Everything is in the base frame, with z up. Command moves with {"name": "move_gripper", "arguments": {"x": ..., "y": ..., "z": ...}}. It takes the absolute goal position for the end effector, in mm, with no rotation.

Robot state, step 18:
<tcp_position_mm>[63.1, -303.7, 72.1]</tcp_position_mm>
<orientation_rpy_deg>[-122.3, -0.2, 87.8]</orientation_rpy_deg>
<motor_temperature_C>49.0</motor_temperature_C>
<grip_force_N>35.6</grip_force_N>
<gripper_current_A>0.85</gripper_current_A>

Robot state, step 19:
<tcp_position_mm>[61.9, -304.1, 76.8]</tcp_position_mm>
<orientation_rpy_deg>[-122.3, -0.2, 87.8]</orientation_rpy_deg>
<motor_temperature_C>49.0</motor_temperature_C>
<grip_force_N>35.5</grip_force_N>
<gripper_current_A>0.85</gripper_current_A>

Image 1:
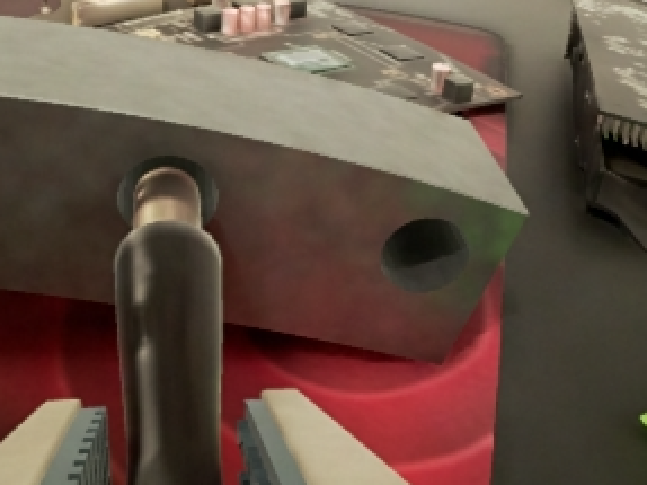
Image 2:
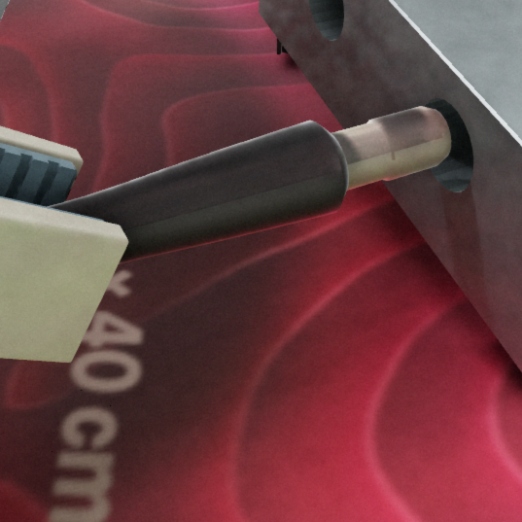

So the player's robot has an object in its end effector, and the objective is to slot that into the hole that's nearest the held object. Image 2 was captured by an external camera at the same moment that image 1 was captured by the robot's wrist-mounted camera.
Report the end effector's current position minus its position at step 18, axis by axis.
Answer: [-1.2, -0.4, 4.7]
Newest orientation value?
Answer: [-122.3, -0.2, 87.8]
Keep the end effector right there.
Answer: {"name": "move_gripper", "arguments": {"x": 61.9, "y": -304.1, "z": 76.8}}
